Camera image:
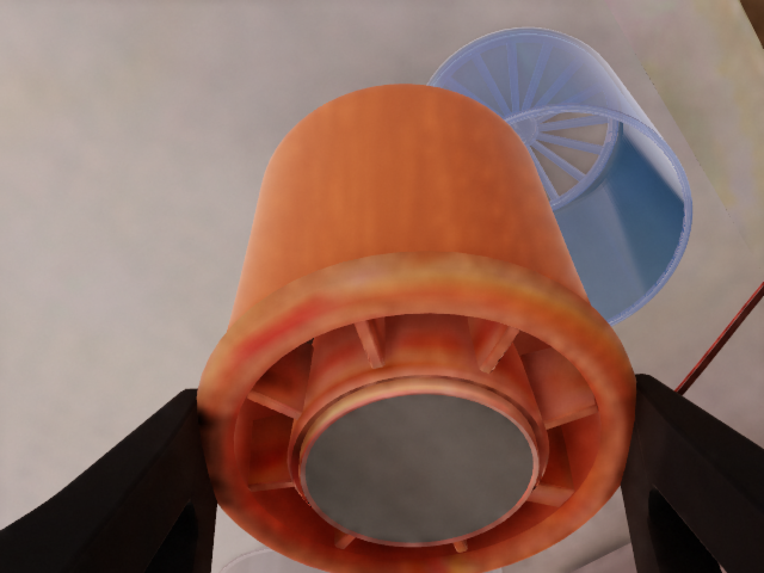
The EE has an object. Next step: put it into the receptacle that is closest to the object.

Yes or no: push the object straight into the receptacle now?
No. Tilt the object's back end 5.5 deg towards the camera, pivoting on its leading end. Move the object 28 mm right and 24 mm away from the camera. Then guide it straight in.

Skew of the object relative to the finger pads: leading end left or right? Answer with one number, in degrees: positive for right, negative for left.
-0.8

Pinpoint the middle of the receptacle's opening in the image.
[554, 234]

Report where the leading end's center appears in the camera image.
[399, 211]

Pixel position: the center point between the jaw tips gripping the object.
[415, 418]

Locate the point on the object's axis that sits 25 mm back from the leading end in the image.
[406, 301]

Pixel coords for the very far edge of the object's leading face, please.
[430, 313]

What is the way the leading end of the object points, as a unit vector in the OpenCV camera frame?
[-0.03, -0.62, 0.78]

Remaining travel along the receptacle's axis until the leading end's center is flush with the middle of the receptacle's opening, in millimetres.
19 mm

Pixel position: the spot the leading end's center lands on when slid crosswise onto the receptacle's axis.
[573, 285]

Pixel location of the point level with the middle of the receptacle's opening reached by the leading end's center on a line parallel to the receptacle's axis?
[396, 164]
